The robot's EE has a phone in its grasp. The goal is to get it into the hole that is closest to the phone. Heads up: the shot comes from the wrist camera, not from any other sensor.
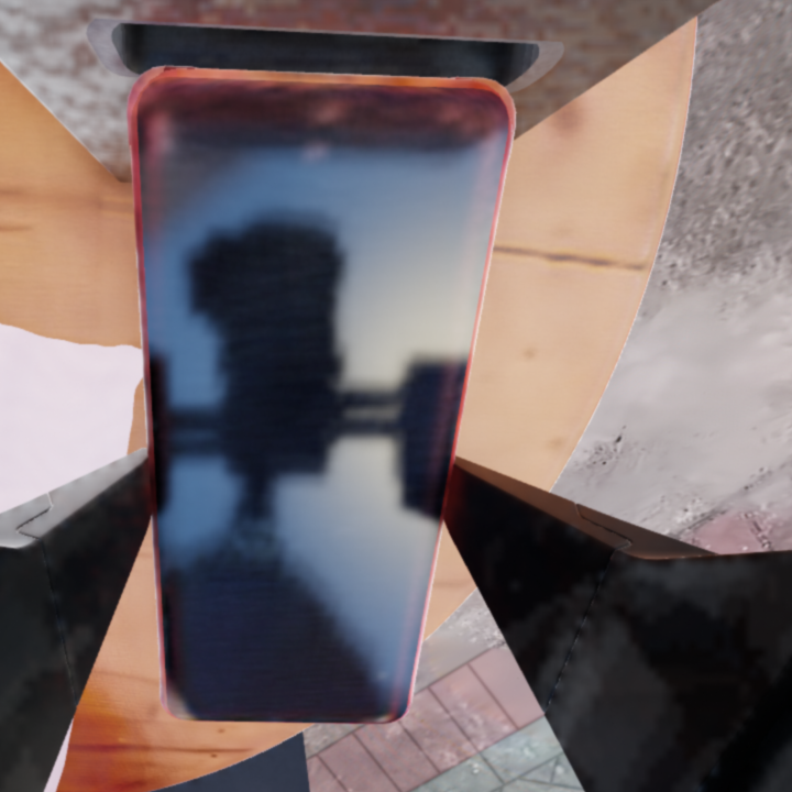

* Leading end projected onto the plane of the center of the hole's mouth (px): (324, 61)
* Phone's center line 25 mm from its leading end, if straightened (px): (316, 213)
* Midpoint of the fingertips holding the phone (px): (290, 469)
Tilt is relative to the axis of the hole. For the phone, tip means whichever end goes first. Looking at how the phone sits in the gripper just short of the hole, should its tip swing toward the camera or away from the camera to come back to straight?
Its tip should swing 3° away from the camera.
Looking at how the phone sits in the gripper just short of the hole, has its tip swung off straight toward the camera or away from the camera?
Its tip has swung 3° toward the camera.
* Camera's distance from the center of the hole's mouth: 10.9 cm
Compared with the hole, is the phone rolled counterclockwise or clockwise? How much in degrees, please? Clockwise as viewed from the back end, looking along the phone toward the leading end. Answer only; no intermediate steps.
1° counterclockwise
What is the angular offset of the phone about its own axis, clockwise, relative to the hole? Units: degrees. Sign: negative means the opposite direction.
-1
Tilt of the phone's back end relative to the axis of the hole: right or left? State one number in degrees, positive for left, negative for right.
+1
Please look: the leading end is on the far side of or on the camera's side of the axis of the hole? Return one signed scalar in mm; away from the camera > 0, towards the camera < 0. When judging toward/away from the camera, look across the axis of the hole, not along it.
+0.2
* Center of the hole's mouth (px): (325, 60)
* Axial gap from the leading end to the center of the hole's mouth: 3.0 mm
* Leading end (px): (323, 78)
